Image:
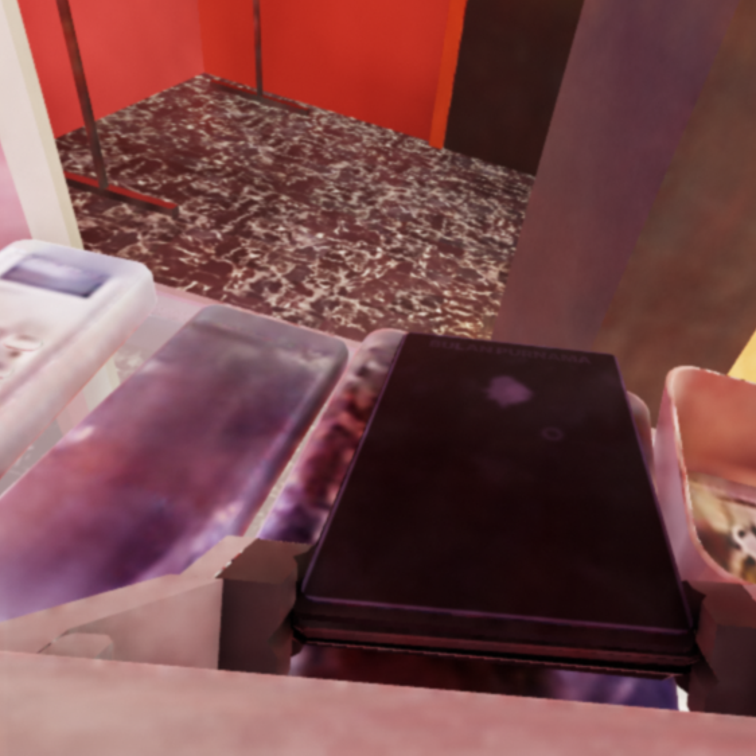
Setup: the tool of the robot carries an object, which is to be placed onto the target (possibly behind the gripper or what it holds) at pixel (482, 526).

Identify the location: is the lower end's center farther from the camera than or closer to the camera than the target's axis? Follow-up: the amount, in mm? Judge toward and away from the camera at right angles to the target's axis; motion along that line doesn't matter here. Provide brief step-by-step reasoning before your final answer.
Lower end at (500, 472), target at (482, 526)
Gap along the axis ≈ 23.2 mm
Pushed straight on, it lands at (480, 527)
Its miss has a component of 1.7 px closer to the camera
Scale that way ≈ 3.25 px/mm
Offset = 1.7 / 3.25 = 0.5 mm
=> Closer, 0.5 mm

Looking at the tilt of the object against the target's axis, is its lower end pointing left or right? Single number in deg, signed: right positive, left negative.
10

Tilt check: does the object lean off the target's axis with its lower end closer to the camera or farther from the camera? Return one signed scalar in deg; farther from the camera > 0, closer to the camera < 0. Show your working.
If it were straight, the object would be seen about 41° from end-on
It's seen about 50° from end-on
Its top leans 50 - 41 = 9° farther from the camera, so its lower end points closer to the camera
=> -9

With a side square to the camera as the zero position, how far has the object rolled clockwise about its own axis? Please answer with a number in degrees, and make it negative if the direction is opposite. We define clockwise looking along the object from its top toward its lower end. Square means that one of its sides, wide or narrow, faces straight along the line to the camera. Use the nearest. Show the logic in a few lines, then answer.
Across its lower end, its midline runs from (356, 458) to (641, 485)
Square to the camera, that would run from (359, 453) to (642, 490)
So it's rolled about 3° counterclockwise
=> -3

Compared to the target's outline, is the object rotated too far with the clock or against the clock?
against

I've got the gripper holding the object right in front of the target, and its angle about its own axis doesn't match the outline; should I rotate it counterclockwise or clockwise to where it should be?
Rotate it 4° clockwise.
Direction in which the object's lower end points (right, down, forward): [-0.11, 0.86, 0.49]
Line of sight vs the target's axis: 35 deg
